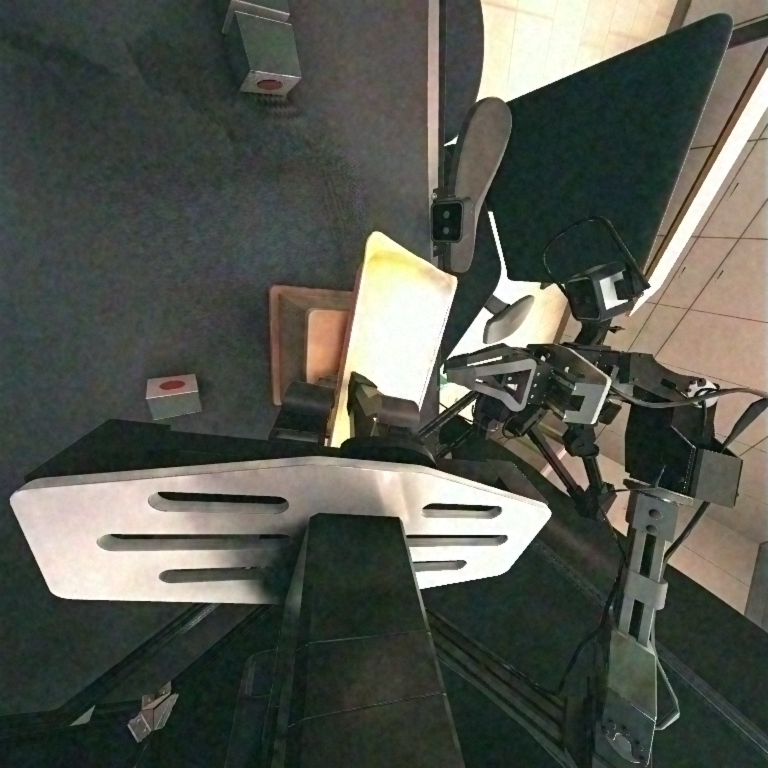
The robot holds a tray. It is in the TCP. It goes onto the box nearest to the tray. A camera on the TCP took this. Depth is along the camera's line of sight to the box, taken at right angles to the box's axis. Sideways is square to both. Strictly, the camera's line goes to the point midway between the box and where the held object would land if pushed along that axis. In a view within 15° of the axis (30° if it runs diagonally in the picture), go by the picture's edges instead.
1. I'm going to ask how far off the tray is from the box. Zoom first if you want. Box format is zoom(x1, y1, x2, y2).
zoom(160, 80, 610, 530)
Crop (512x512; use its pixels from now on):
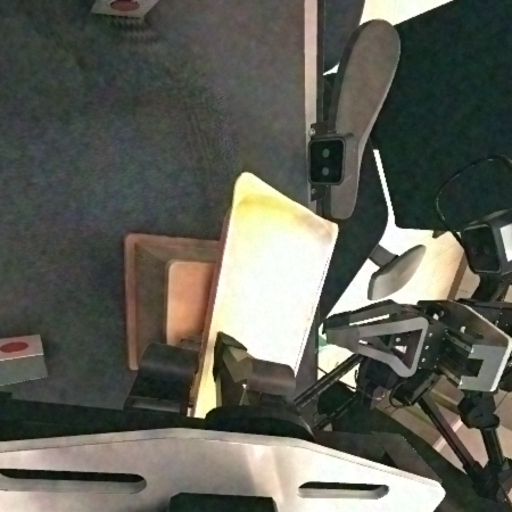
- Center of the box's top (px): (243, 344)
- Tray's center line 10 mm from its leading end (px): (268, 338)
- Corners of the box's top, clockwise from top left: (169, 260), (316, 267), (282, 389), (162, 431)
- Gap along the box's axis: 19.8 mm
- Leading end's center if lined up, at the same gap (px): (256, 354)
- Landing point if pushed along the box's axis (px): (245, 325)
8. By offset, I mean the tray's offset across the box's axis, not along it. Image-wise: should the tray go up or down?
Down
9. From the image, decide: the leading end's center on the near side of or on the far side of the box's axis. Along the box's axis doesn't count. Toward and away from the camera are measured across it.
Near side
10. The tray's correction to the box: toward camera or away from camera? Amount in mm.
Away from camera, 13.1 mm.
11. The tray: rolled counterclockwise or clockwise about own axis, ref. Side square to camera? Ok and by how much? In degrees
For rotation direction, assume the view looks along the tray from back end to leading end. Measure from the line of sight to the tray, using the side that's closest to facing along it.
Counterclockwise, 18 degrees
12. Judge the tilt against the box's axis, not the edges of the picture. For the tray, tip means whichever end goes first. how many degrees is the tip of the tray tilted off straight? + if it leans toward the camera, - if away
+8°
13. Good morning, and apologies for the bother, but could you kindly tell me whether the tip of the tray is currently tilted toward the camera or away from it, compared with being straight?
Toward
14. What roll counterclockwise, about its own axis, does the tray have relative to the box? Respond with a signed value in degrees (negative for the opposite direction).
-7
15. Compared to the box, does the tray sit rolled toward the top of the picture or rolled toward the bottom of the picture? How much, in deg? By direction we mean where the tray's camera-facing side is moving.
Up, 7 degrees
